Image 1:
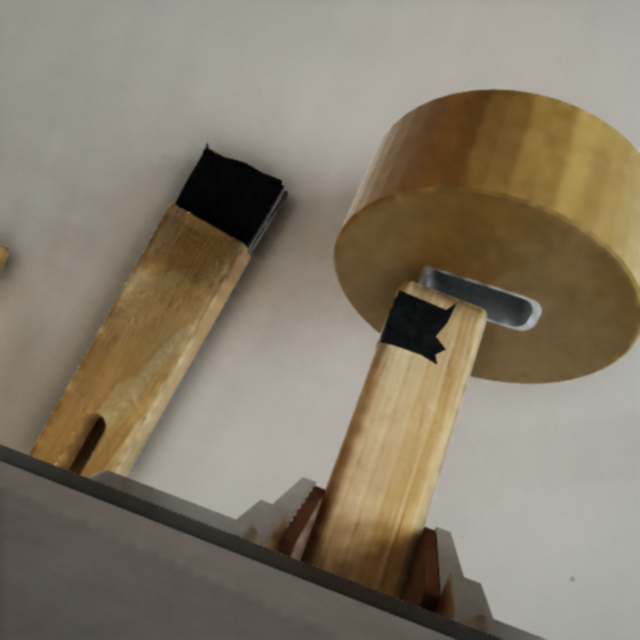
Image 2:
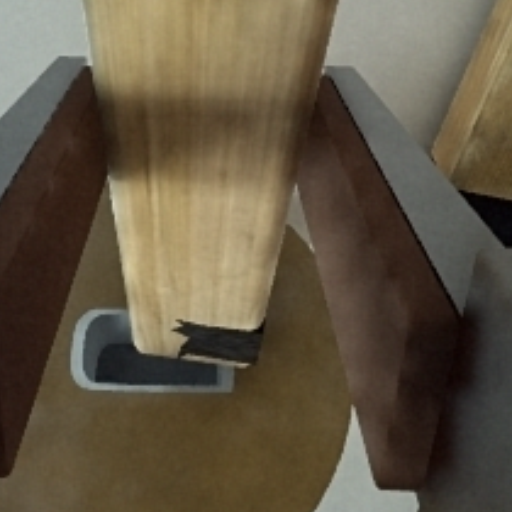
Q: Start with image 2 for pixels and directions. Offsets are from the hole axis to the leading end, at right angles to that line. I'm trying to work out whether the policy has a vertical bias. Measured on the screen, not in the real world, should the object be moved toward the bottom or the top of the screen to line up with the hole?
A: Bottom
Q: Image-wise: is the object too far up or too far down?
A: Too far up
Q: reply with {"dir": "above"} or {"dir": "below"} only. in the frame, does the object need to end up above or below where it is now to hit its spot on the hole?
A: {"dir": "below"}
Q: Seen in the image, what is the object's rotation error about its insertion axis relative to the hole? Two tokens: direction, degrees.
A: clockwise 7.4
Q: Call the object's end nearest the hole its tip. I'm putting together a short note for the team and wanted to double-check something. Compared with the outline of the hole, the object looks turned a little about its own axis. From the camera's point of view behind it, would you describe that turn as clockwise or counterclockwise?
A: Clockwise
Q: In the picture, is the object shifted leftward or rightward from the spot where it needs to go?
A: It's shifted rightward.
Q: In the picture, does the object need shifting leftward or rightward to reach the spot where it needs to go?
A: It needs shifting leftward.
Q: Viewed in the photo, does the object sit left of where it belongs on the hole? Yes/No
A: No
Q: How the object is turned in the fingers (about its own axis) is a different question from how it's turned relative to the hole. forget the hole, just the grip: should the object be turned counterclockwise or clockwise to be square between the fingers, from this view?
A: counterclockwise
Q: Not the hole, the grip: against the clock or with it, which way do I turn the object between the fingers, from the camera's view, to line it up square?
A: against
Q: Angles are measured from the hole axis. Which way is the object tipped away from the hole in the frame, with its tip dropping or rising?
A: dropping
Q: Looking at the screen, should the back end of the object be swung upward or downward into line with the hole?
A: downward
